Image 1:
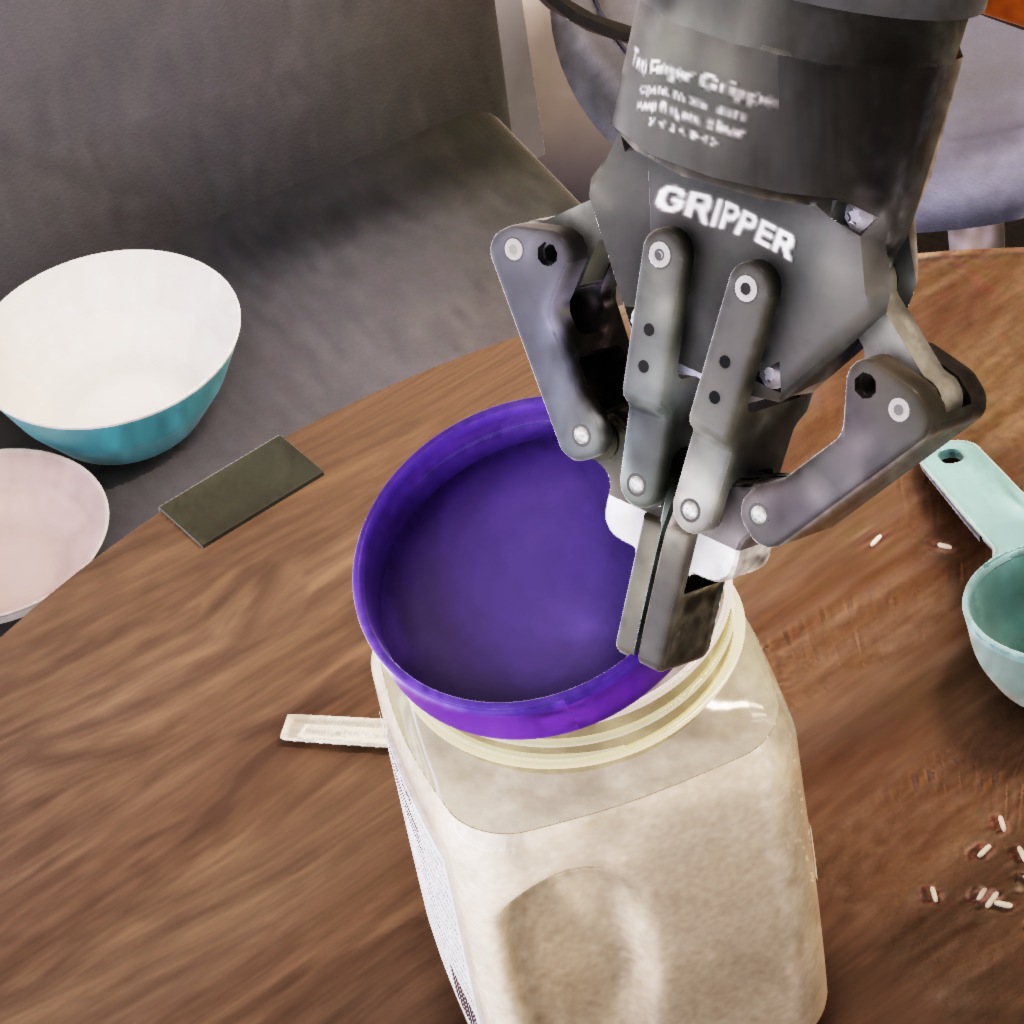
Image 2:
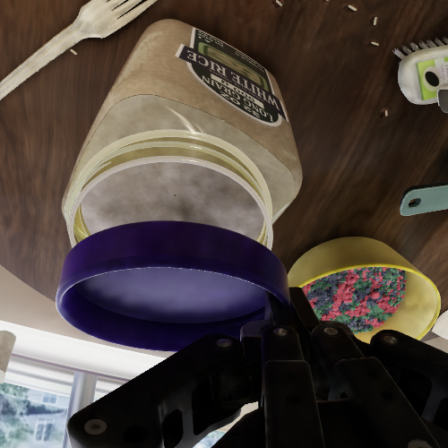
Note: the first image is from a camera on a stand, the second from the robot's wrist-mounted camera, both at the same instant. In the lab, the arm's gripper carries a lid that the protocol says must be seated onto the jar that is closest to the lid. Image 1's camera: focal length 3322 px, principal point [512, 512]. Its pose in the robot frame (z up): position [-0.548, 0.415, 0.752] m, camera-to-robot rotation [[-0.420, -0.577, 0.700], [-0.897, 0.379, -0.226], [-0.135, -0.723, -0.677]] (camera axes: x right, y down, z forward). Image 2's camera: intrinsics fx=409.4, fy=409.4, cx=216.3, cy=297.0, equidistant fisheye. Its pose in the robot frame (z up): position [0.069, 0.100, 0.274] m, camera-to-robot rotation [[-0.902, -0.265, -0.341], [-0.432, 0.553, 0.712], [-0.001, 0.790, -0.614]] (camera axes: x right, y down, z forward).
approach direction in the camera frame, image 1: [0.14, 0.72, 0.68]

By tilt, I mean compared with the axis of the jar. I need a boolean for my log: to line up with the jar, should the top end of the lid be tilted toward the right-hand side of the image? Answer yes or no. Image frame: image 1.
yes

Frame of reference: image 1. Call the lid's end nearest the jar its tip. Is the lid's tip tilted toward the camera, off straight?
No.

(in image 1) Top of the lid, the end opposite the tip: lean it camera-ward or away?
Away
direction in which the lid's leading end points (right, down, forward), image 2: [0.00, -0.92, 0.40]
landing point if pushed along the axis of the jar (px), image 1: [552, 621]
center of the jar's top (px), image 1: [562, 598]
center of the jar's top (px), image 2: [169, 244]
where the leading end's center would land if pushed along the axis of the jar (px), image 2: [177, 257]
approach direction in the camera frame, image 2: [0.00, -0.79, 0.61]
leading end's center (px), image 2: [175, 281]
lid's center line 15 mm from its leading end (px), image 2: [173, 315]
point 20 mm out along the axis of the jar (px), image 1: [552, 542]
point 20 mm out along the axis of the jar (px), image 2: [165, 280]

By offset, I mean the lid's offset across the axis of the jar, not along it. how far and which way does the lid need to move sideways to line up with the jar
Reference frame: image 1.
3.7 mm right

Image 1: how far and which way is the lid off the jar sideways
3.7 mm left
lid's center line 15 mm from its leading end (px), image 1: [528, 551]

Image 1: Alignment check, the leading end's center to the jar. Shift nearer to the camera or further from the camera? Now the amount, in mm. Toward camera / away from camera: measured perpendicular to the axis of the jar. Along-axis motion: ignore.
further, 7.8 mm

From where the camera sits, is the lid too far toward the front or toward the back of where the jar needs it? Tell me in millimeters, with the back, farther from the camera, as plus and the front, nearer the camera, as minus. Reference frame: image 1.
-7.8 mm
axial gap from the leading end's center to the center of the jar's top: 13.8 mm
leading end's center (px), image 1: [545, 583]
